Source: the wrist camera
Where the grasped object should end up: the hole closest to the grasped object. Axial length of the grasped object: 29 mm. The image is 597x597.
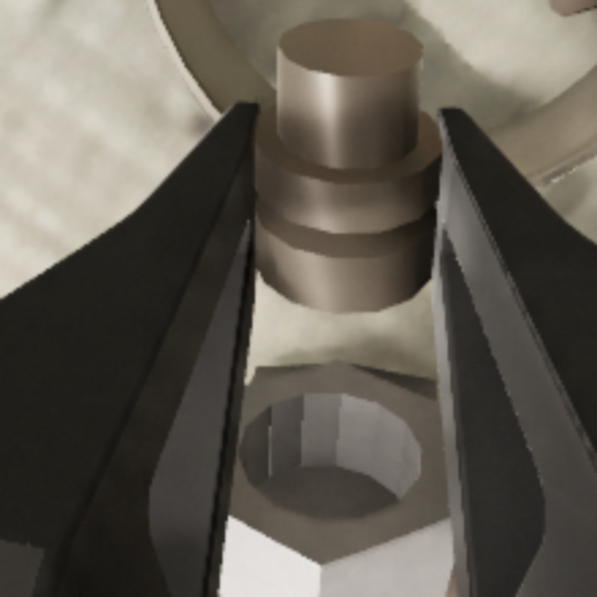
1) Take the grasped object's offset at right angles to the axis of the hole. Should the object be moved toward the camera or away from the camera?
toward the camera
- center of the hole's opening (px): [330, 452]
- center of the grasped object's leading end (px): [344, 258]
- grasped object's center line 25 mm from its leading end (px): [352, 80]
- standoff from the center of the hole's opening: 32.7 mm
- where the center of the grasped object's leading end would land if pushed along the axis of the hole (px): [330, 431]
